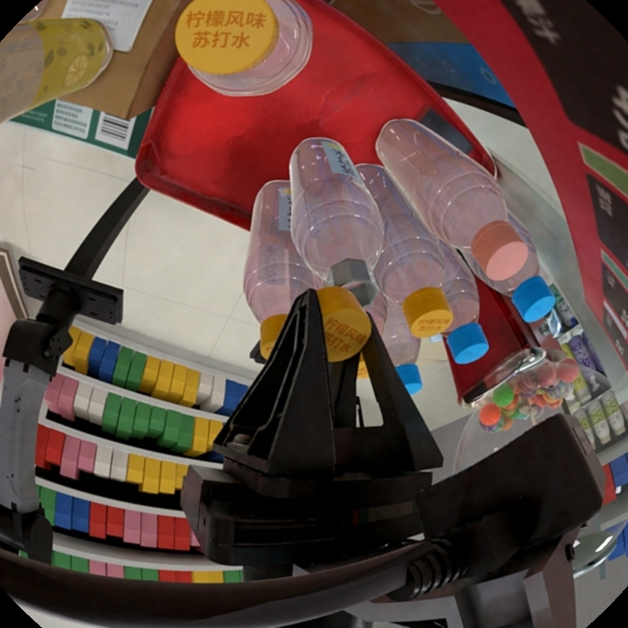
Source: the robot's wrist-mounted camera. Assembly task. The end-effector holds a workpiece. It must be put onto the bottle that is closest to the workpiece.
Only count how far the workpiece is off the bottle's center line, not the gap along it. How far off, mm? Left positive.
15 mm
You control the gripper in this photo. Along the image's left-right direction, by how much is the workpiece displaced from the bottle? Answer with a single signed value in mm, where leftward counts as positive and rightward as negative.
+15 mm
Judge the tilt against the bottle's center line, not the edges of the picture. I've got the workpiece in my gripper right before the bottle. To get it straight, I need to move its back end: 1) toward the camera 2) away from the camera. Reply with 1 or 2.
2
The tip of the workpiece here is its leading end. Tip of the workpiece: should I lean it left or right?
Right.
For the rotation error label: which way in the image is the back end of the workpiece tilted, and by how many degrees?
Right, 13.2°
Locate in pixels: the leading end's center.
(328, 314)
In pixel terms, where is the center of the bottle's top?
(354, 296)
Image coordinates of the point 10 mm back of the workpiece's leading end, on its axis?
(334, 326)
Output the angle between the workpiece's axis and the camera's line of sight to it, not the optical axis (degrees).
37.8°
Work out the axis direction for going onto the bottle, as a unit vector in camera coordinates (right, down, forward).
[-0.09, -0.77, 0.63]
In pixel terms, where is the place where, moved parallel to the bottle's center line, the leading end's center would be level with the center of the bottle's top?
(326, 298)
